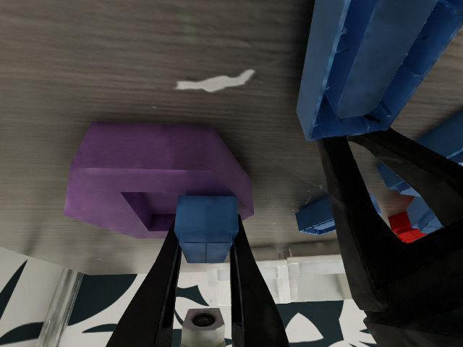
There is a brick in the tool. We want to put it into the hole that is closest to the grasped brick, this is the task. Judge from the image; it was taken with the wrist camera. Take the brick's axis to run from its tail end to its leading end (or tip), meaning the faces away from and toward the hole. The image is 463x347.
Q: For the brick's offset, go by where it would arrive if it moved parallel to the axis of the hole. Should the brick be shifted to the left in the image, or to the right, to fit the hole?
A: It should be shifted to the left.
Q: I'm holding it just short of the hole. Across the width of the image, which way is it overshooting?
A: To the right.
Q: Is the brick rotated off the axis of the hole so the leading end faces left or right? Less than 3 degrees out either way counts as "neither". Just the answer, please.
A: neither
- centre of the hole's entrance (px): [163, 215]
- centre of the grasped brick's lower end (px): [207, 216]
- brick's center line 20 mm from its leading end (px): [206, 247]
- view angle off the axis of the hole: 68 degrees
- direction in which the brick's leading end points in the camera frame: [-0.03, -0.84, 0.54]
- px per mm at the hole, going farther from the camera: 0.6
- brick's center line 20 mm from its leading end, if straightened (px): [206, 247]
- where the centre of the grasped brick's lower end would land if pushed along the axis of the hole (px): [207, 213]
